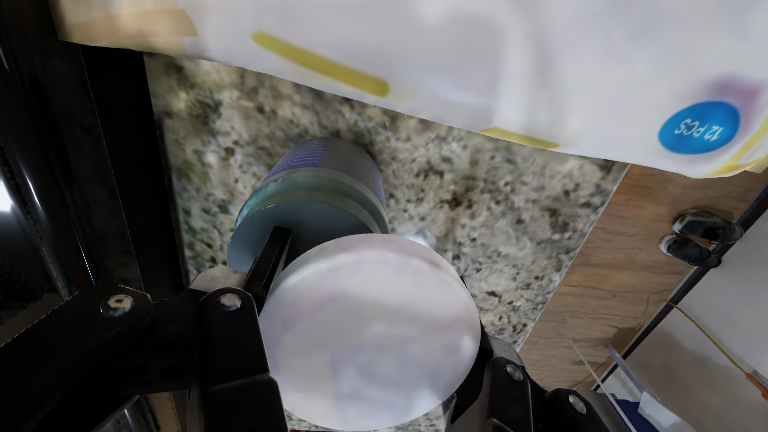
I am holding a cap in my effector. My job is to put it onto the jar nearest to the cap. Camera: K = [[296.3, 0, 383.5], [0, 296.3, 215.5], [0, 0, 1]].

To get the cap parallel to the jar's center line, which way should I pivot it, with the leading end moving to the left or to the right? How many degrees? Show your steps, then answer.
Leading end at [368, 326]
10 mm back along its center line: [370, 349]
If it were straight, that would be at [368, 353]
The difference has a component of 1.1 px to the right
At about 3.39 px/mm, that's 1.1 / 3.39 = 0.3 mm
Its back end leans asin(0.3 / 10) = 2° that way, so its leading end points to the left
So: right, 2°

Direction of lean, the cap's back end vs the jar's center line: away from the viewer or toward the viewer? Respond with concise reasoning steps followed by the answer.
If it were straight, the cap would be seen about 49° from end-on
It's seen about 40° from end-on
Its back end leans 49 - 40 = 9° toward the viewer, so its leading end points away from the viewer
So: toward

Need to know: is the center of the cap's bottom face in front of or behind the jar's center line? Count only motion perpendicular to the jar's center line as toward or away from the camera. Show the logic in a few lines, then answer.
Leading end at [368, 326], jar at [307, 270]
Gap along the axis ≈ 22.5 mm
Pushed straight on, it lands at [368, 279]
Its miss has a component of 3.3 px away from the viewer
Scale that way ≈ 2.04 px/mm
Offset = 3.3 / 2.04 = 1.6 mm
So: behind

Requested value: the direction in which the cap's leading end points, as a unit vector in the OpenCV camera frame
[-0.11, -0.33, 0.94]
